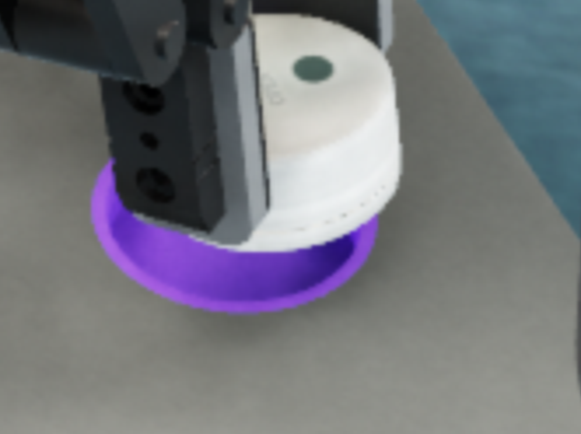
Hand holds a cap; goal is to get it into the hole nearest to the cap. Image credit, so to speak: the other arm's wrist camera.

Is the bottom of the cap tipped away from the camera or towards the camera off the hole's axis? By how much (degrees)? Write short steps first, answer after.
If it were straight, the cap would be seen about 48° from end-on
It's seen about 52° from end-on
Its top leans 52 - 48 = 4° away from the camera, so its bottom points towards the camera
=> 4 degrees towards

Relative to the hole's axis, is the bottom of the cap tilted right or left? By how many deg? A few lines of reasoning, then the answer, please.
Bottom at (272, 171)
10 mm back along its center line: (266, 121)
If it were straight, that would be at (275, 124)
The difference has a component of 9.5 px left
At about 6.41 px/mm, that's 9.5 / 6.41 = 1.5 mm
Its top leans asin(1.5 / 10) = 9° that way, so its bottom points right
=> 9 degrees right

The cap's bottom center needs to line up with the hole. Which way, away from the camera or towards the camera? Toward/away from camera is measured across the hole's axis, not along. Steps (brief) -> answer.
Bottom at (272, 171), hole at (233, 208)
Gap along the axis ≈ 13.7 mm
Pushed straight in, it lands at (267, 233)
Its miss has a component of 21.5 px towards the camera
Scale that way ≈ 4.18 px/mm
Offset = 21.5 / 4.18 = 5.1 mm
=> away
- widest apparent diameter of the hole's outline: 257 px
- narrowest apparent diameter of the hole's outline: 175 px
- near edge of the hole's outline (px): (225, 301)
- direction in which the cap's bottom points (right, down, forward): [0.16, 0.84, 0.52]
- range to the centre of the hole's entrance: 33.9 cm
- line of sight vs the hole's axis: 47 degrees
